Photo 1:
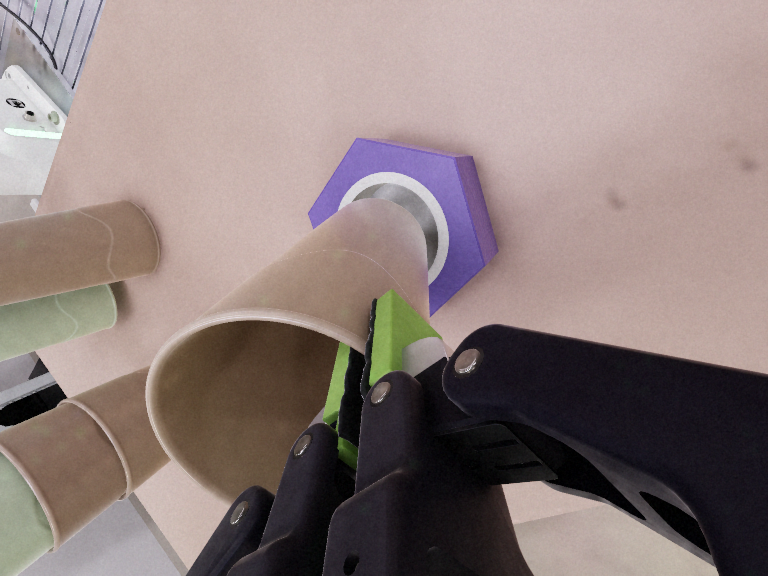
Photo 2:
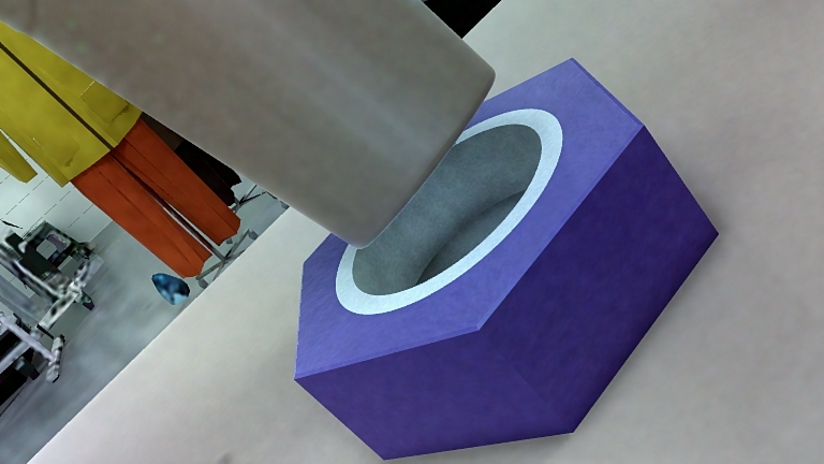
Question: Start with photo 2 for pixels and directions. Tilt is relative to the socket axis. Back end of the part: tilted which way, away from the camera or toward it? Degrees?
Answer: Away from the camera, 16°
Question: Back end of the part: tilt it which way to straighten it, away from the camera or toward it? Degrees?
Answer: Toward the camera, 16°
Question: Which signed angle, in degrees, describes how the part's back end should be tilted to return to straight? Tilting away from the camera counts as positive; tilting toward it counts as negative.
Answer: -16°
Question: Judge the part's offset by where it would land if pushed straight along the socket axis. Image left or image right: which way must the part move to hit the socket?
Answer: Image left
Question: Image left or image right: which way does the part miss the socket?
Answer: Image right
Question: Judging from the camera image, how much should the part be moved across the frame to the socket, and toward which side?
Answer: 5.1 mm toward the left
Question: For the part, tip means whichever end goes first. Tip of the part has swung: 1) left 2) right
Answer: 2
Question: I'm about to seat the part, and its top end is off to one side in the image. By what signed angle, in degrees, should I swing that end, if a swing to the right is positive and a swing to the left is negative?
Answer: 11°
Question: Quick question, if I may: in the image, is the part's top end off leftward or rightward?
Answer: It is off 11° leftward.
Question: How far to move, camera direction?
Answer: 2.6 mm toward the camera.
